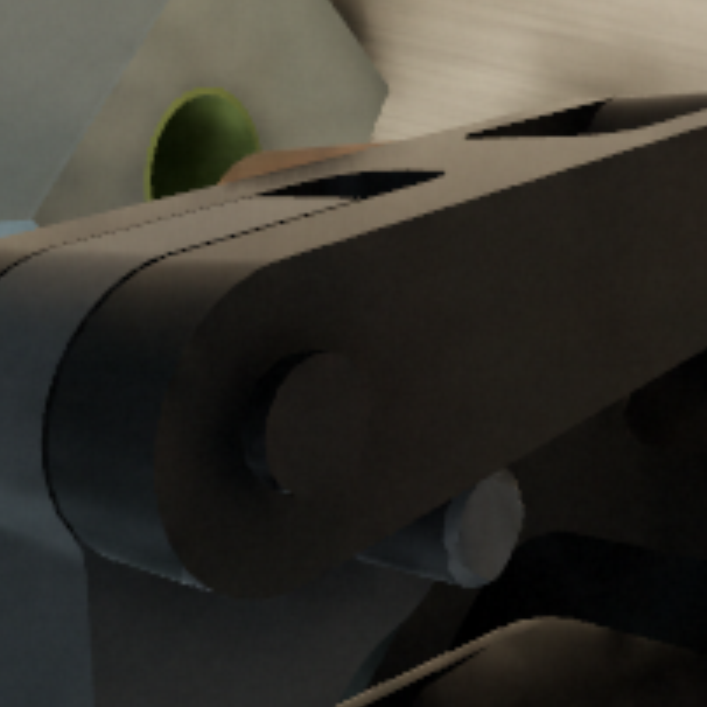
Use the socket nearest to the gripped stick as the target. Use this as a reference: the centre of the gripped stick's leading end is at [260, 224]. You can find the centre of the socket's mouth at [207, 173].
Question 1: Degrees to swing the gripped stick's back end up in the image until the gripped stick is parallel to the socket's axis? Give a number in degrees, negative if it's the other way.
1
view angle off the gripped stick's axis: 40°
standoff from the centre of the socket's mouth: 6.3 mm
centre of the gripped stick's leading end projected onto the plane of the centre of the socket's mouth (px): [228, 226]
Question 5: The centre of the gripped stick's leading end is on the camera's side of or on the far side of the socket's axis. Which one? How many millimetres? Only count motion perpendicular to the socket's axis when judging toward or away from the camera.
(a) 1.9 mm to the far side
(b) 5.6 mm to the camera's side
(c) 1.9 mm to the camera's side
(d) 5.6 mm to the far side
d
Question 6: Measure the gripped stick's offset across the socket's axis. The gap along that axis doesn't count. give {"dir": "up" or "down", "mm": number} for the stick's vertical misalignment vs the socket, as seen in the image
{"dir": "down", "mm": 8.6}
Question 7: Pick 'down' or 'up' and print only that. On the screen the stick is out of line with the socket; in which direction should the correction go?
up
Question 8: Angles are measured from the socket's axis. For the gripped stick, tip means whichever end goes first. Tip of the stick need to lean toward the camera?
Yes
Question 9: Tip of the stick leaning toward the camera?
No
